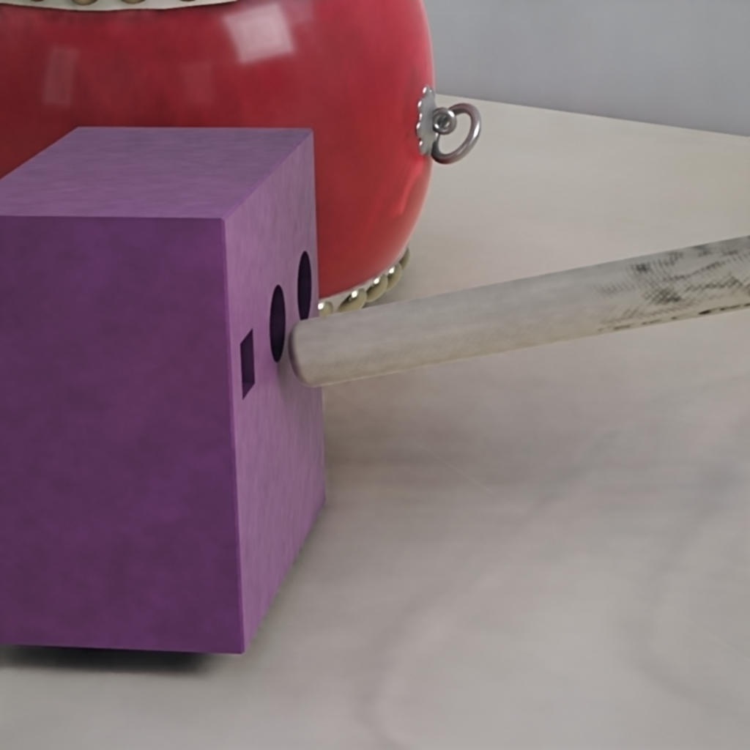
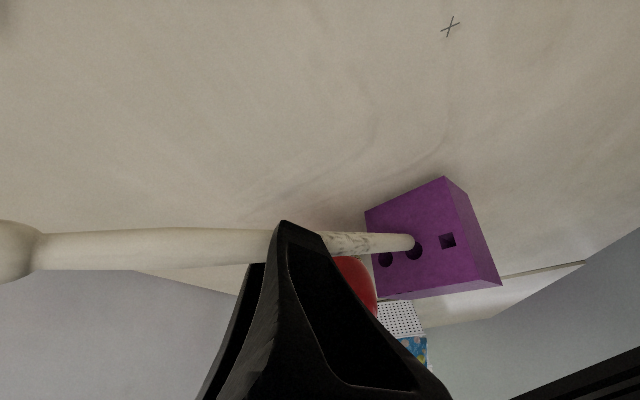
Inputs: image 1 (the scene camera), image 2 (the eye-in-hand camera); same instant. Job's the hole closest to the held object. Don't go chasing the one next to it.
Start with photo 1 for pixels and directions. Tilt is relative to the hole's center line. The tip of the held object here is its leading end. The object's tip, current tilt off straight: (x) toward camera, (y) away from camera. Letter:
y

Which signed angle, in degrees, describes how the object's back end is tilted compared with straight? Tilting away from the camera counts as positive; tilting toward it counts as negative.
-6°

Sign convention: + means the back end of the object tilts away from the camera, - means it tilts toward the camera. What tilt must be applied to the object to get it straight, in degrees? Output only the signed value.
+6

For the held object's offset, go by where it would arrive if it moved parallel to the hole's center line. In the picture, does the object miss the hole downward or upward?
It misses downward in the picture.

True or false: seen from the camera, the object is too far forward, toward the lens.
False

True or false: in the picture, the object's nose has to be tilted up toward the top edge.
True
